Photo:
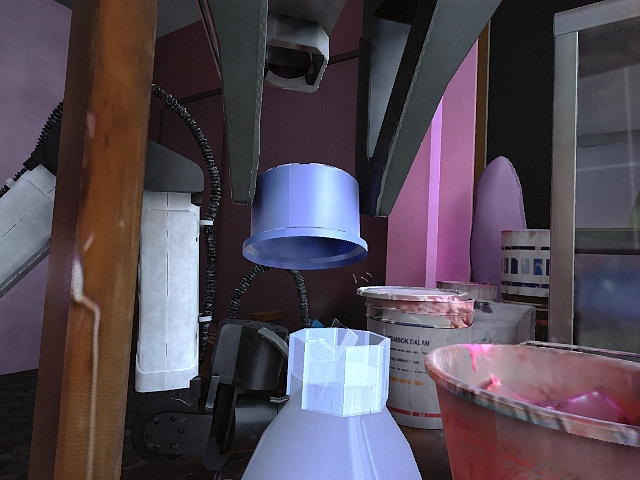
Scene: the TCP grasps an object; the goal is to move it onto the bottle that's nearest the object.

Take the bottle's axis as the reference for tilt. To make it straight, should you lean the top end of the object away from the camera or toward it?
toward

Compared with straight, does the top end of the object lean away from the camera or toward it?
away
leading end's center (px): (305, 255)
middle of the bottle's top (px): (340, 336)
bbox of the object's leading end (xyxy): [242, 236, 367, 269]
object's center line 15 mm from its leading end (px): (305, 203)
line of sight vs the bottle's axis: 79 degrees
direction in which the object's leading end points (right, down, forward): [0.01, 0.95, -0.30]
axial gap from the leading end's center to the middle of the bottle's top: 22 mm
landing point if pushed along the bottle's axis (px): (300, 337)
